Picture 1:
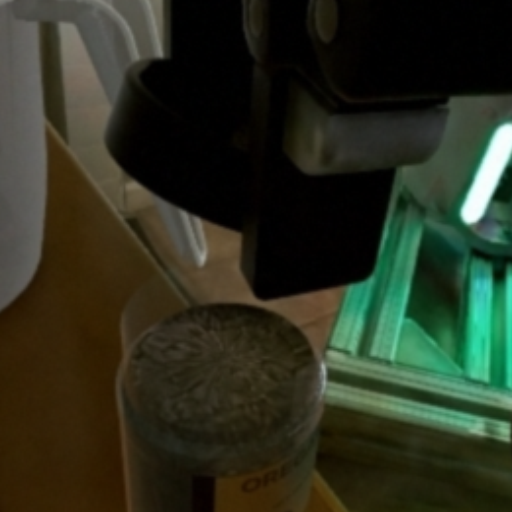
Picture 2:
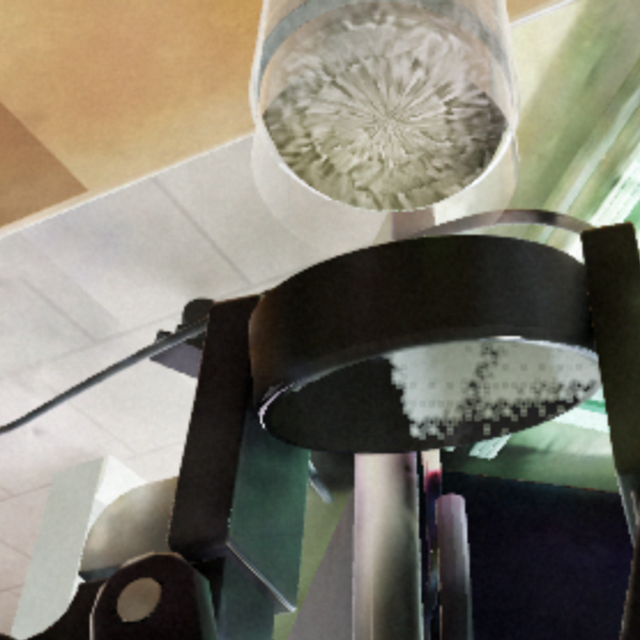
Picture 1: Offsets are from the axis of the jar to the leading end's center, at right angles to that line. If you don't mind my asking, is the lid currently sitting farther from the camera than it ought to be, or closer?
farther
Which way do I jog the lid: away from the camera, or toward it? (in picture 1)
toward
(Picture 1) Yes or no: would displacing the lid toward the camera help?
Yes
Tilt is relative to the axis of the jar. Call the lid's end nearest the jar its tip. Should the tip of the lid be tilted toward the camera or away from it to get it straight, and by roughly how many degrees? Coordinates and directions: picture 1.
Away from the camera, 7°
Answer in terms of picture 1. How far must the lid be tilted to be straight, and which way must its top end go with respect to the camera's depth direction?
7 degrees, top end toward the camera
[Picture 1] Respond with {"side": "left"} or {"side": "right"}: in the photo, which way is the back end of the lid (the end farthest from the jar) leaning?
{"side": "right"}
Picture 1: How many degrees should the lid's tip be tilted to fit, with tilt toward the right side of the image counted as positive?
18°
